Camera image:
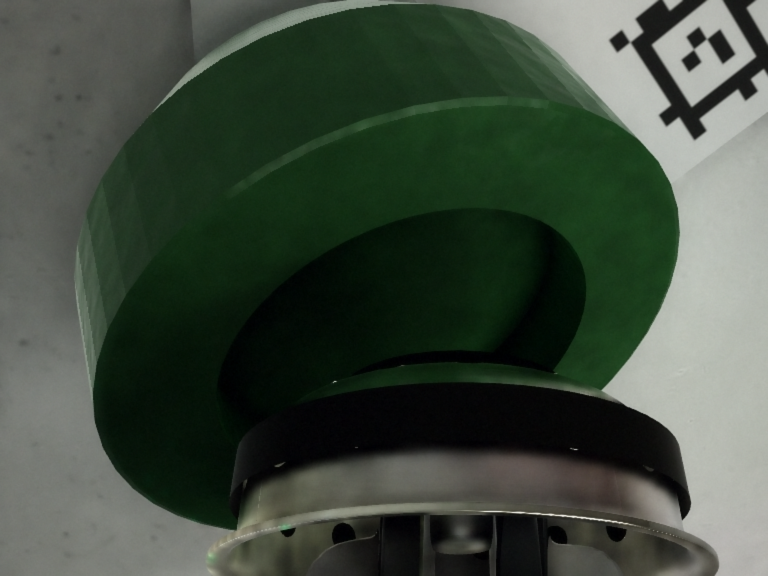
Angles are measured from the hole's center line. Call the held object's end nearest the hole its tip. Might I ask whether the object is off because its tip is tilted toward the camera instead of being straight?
Yes
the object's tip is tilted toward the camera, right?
yes
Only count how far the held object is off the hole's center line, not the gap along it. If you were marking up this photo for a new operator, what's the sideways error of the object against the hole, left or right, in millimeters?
Right, 4 mm
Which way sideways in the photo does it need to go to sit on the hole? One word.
left
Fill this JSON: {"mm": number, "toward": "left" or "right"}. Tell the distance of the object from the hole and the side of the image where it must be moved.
{"mm": 4, "toward": "left"}
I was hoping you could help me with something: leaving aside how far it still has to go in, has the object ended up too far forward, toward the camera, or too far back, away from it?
forward
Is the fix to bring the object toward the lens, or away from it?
Away from the lens, 5 mm.
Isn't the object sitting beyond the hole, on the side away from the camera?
No
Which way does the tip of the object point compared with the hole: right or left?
Right
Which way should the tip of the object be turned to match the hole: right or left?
Left
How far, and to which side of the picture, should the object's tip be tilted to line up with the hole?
24° to the left
